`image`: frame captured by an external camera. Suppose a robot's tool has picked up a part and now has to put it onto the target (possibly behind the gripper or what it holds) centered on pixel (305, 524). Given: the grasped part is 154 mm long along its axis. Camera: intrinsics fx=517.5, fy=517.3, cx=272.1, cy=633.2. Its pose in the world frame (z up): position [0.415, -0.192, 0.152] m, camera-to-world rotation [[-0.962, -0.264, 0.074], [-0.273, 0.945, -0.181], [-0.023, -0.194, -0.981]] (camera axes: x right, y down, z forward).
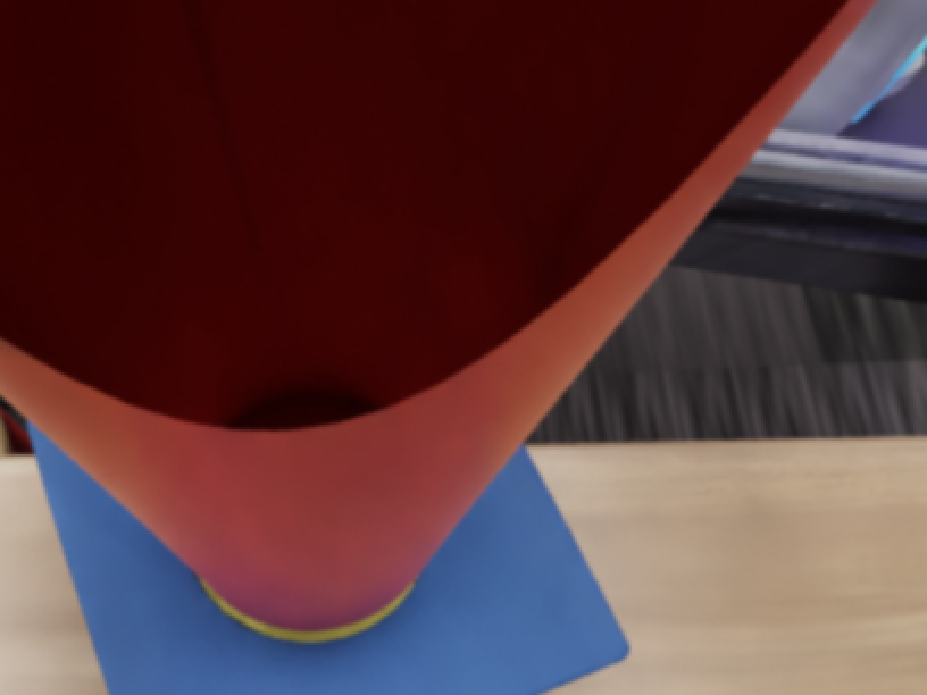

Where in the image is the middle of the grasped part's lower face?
[308, 507]

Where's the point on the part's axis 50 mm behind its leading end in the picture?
[272, 136]

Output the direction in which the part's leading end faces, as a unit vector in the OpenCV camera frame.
[0.10, 0.15, 0.98]

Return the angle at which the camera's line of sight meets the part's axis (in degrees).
22 deg

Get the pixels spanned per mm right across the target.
6.4

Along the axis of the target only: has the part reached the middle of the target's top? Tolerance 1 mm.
no

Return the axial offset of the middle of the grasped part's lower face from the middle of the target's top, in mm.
5 mm

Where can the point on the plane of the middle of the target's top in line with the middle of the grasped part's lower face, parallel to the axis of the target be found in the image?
[306, 522]

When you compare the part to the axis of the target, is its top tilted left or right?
left

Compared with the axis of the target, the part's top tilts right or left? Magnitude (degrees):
left, 4 deg

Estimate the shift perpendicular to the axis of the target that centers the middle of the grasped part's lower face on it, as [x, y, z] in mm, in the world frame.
[0.2, 0.3, 0.0]

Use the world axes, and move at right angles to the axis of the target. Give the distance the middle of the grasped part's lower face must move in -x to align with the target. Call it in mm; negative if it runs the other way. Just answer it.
0

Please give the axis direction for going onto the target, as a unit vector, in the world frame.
[0.00, 0.00, -1.00]

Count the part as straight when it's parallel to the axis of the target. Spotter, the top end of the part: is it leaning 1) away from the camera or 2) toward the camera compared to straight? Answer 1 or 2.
2
